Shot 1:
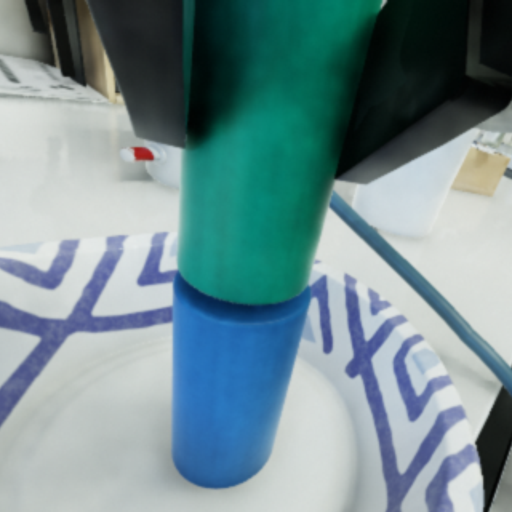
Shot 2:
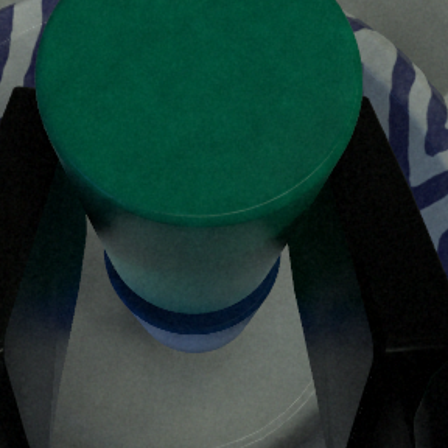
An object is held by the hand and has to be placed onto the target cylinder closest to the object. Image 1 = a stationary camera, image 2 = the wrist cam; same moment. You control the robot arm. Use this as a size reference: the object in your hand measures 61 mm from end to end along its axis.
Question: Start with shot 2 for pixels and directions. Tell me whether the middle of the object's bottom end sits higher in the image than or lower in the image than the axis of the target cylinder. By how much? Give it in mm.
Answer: 2.6 mm higher

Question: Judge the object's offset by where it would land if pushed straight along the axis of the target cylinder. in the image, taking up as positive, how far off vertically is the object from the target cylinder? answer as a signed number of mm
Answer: +2.6 mm
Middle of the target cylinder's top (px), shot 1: (247, 280)
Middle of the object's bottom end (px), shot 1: (247, 268)
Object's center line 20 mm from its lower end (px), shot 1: (260, 184)
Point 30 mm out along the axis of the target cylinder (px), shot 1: (266, 144)
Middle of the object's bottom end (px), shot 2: (192, 229)
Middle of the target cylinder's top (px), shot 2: (192, 247)
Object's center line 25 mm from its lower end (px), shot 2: (194, 185)
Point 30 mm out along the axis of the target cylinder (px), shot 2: (190, 197)
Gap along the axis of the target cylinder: 1.5 mm
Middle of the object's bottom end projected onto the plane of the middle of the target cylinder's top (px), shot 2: (192, 231)
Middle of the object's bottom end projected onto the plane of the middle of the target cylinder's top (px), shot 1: (246, 274)
